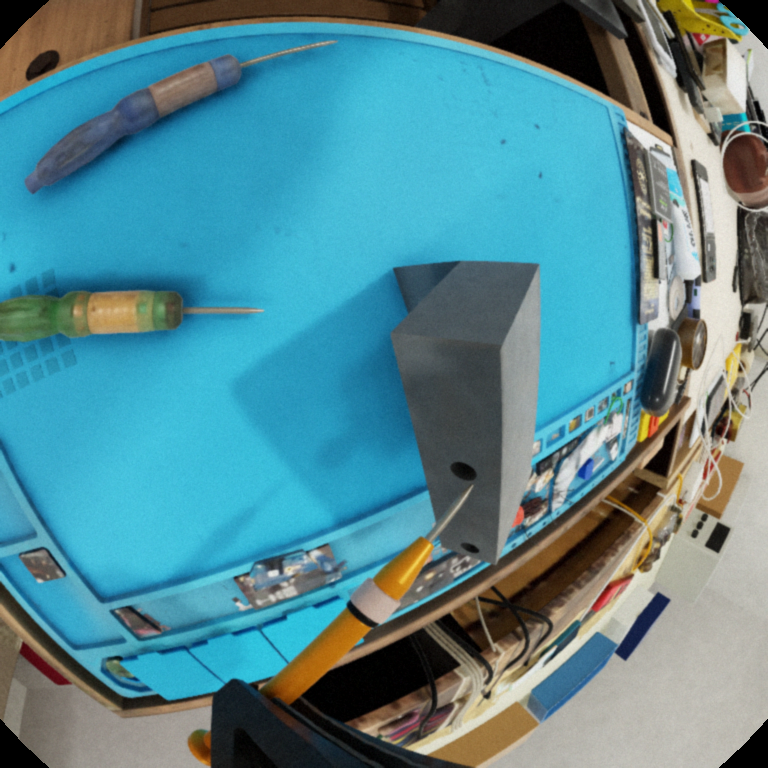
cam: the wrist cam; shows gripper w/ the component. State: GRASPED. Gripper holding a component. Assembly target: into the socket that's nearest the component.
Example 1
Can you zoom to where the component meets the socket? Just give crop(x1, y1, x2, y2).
crop(400, 430, 570, 600)
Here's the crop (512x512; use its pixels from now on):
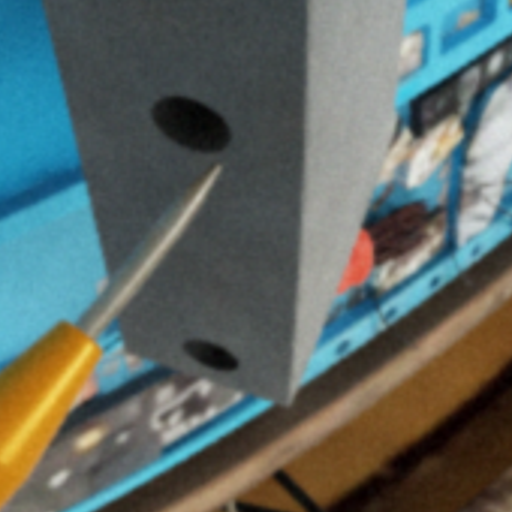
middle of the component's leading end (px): (217, 164)
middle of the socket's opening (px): (190, 125)
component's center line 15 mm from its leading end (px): (107, 305)
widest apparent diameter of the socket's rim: 85 px
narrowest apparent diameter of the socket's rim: 47 px
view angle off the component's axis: 76°
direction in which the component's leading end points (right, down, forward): [0.65, -0.70, 0.31]
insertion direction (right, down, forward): [0.50, -0.61, 0.61]
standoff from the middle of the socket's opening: 1.8 mm
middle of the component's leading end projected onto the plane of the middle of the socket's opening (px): (225, 148)
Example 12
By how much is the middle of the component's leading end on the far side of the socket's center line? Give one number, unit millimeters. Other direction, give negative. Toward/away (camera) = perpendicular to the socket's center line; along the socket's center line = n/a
1.0
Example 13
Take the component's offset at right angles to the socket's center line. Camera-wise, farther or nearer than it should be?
Farther
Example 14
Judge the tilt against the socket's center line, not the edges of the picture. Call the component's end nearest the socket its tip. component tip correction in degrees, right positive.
-11
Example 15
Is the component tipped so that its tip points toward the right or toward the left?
Its tip points toward the right.
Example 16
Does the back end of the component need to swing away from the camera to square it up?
No
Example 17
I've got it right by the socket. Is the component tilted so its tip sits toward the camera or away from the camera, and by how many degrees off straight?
Tip toward the camera, 17°
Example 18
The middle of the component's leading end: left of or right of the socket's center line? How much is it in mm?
right, 3.5 mm
